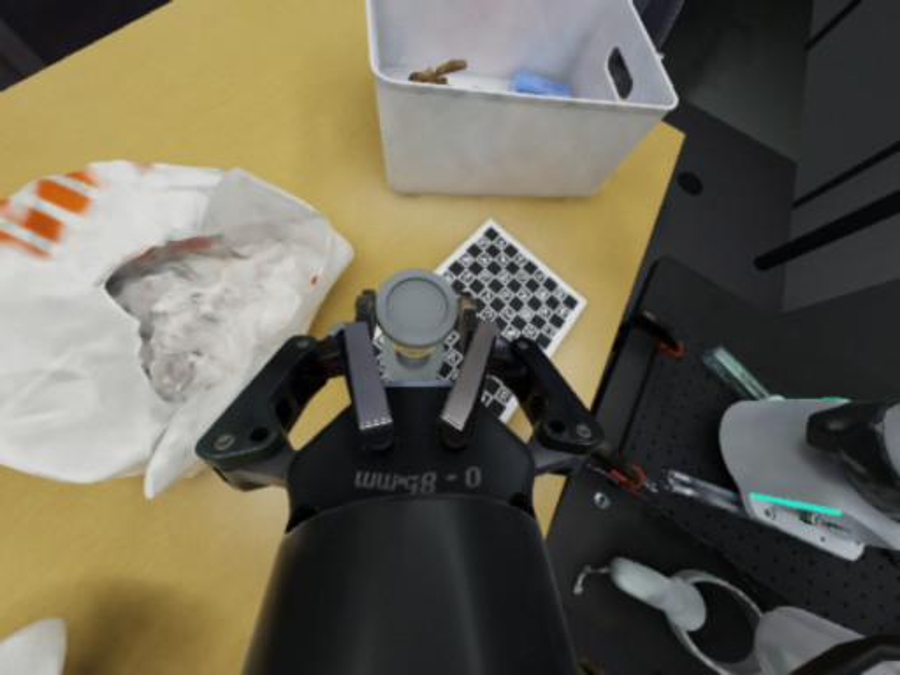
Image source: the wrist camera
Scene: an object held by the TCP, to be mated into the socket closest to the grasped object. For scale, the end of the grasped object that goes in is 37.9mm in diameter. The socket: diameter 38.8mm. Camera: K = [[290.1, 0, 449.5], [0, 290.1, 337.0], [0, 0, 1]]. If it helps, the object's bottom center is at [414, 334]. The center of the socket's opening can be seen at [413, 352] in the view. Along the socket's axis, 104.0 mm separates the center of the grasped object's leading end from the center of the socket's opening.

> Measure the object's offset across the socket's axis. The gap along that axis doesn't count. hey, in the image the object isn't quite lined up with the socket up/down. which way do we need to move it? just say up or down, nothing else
up
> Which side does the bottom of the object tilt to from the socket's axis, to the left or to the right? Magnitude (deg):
1° right
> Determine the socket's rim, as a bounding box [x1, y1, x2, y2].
[395, 335, 430, 369]
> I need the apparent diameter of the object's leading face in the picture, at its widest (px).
47
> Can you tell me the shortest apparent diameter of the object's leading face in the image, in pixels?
44
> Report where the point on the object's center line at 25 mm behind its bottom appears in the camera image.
[415, 323]
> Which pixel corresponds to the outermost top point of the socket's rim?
[413, 335]
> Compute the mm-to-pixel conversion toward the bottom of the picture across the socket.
0.9
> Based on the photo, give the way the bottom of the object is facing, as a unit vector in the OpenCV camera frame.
[-0.14, 0.30, 0.94]
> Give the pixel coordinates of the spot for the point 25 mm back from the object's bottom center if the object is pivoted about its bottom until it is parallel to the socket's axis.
[416, 323]
